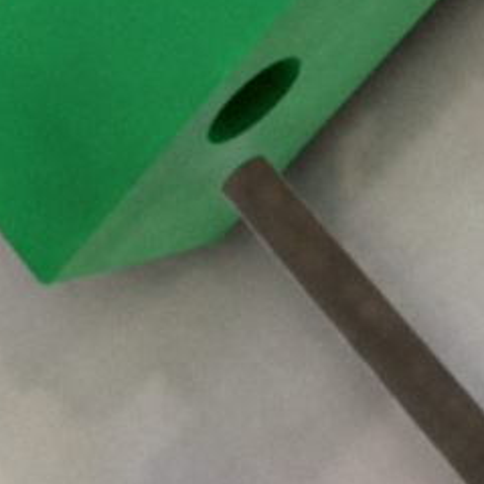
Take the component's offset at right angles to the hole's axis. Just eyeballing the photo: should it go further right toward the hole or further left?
It should go further right.

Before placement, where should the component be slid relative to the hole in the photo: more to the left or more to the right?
It should be slid more to the right.

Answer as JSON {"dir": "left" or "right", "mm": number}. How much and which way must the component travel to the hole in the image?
{"dir": "right", "mm": 5}

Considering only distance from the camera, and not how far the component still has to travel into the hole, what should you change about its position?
Move it farther from the camera

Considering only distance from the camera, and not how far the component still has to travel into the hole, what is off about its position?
It is too close to the camera

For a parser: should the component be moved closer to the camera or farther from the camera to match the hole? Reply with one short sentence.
It should be moved farther from the camera.

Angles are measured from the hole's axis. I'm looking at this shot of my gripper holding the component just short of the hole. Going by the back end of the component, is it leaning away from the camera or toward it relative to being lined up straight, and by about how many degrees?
Toward the camera, 4°
